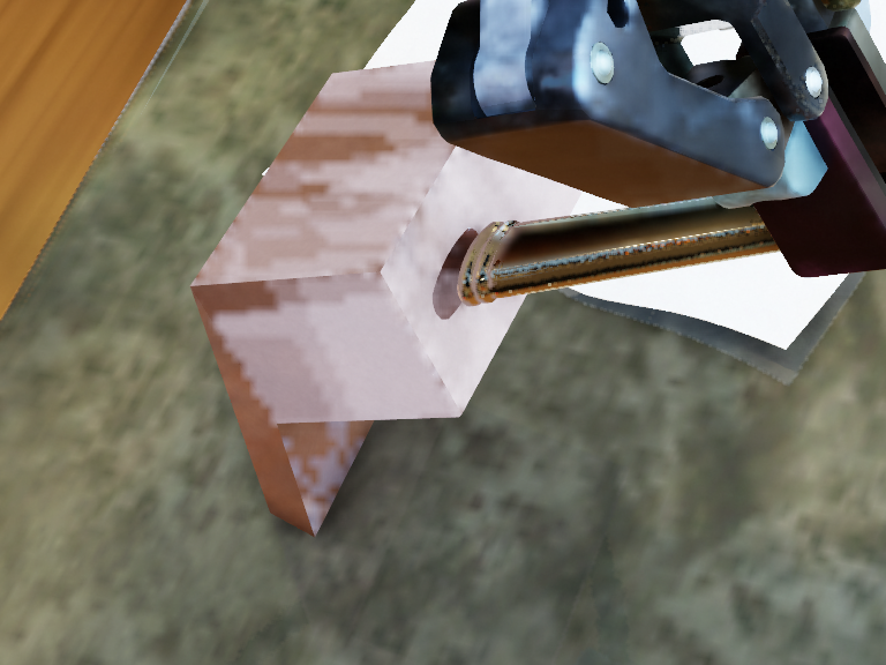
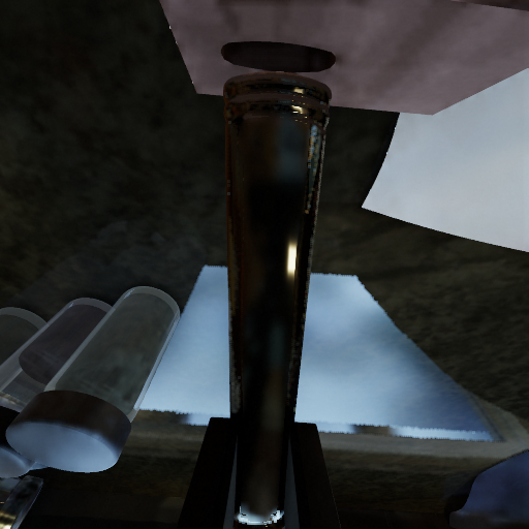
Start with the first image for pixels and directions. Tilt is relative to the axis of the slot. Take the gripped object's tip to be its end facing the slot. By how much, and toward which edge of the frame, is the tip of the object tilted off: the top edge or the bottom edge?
4° toward the bottom edge
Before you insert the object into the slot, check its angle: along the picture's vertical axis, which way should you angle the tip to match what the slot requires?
Up
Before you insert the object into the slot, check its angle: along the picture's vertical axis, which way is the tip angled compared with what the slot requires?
Down
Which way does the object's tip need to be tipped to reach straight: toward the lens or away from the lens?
Toward the lens, by 2°.
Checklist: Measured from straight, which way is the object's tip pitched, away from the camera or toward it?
The tip is pitched 2° away from the camera.
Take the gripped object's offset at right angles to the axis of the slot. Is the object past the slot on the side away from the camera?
No
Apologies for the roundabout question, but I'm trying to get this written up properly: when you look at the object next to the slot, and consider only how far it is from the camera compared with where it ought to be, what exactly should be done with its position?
Move it farther from the camera
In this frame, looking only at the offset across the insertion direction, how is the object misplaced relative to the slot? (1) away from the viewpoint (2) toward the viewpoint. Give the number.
2
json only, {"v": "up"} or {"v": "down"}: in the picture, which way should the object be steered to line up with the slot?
{"v": "down"}
